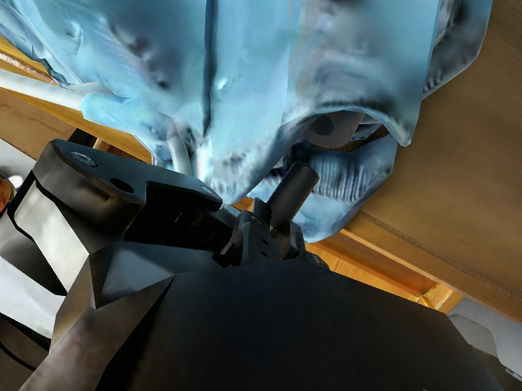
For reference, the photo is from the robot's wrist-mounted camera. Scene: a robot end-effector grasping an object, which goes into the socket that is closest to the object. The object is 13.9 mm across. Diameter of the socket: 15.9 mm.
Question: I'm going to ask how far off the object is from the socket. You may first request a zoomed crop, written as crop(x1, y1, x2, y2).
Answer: crop(190, 110, 380, 300)
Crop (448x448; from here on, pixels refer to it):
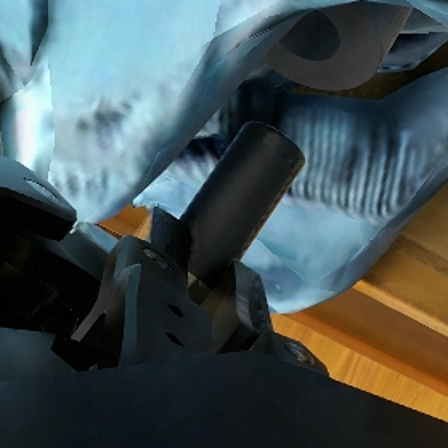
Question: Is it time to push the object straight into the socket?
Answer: Not yet. Tilt the object's rear end 2.2° right and 15.4° to the near side, pivoting on its leading end. Move the object 7 mm left and 3 mm to the far side. Then guide it straight in.
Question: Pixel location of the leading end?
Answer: (276, 141)
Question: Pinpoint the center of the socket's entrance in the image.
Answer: (304, 32)
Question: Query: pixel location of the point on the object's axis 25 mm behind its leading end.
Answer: (204, 246)
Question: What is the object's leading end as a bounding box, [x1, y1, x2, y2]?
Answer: [246, 118, 307, 163]
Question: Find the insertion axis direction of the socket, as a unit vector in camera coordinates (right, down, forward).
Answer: [0.49, -0.74, 0.46]
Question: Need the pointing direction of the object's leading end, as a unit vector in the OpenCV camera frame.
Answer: [0.56, -0.80, 0.21]
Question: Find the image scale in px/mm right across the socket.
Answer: 4.8
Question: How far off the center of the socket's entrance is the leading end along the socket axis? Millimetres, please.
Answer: 28 mm
